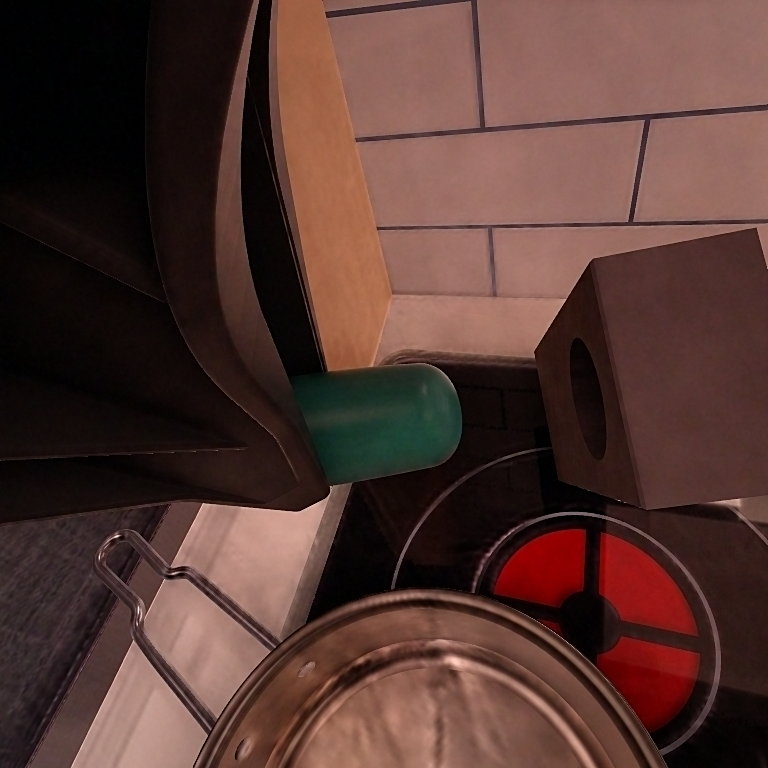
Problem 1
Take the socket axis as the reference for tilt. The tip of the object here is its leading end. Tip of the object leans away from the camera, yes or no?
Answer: No
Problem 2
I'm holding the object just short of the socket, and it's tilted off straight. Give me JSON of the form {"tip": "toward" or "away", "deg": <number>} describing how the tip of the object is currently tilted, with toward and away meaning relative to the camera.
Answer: {"tip": "toward", "deg": 3}
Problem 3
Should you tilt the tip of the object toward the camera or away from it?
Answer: away
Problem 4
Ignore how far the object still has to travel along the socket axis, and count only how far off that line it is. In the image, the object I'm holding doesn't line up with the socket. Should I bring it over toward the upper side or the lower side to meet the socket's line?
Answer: lower
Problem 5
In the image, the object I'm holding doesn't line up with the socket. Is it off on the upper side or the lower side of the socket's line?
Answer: upper
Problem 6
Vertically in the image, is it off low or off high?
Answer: High
